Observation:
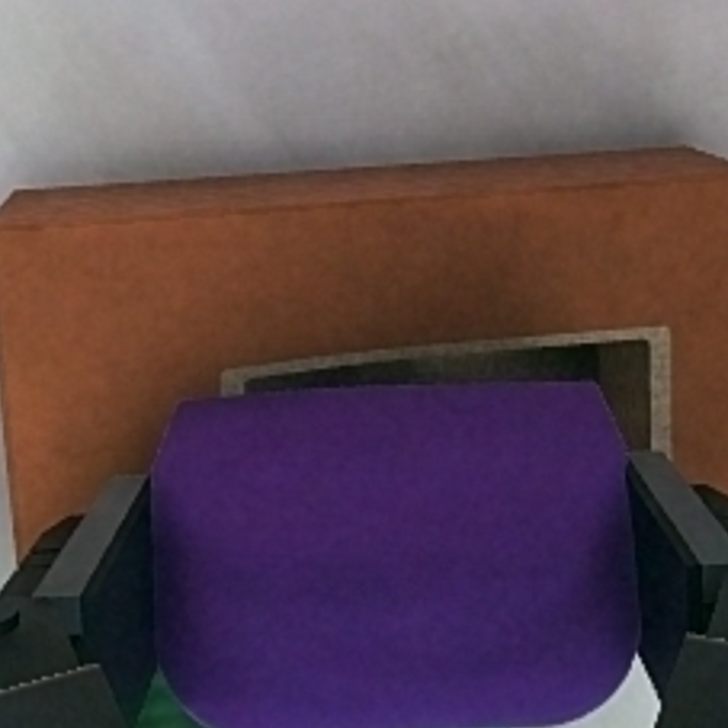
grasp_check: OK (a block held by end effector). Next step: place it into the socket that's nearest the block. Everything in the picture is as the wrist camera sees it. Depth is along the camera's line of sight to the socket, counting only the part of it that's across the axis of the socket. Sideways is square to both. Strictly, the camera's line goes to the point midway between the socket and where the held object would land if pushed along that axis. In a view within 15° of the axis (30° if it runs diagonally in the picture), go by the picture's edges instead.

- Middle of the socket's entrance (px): x=456, y=454
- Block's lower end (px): x=391, y=477
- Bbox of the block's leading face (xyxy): [176, 374, 598, 576]
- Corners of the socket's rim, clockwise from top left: x=243, y=374, x=652, y=335, x=651, y=527, x=255, y=577
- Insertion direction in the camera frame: [-0.16, -0.16, 0.97]
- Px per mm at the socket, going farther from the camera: 5.8
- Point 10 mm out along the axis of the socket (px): x=472, y=484
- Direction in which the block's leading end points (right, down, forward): [-0.02, -0.24, 0.97]
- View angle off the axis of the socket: 28 degrees
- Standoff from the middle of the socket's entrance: 5 mm
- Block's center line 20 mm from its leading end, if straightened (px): x=416, y=546
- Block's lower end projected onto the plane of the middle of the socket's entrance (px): x=386, y=462
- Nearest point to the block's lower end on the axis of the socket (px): x=464, y=469

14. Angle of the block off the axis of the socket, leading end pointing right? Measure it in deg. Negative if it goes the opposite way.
9

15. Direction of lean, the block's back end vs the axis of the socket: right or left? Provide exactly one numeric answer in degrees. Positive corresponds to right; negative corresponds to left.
-9

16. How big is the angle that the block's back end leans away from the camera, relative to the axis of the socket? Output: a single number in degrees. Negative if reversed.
1
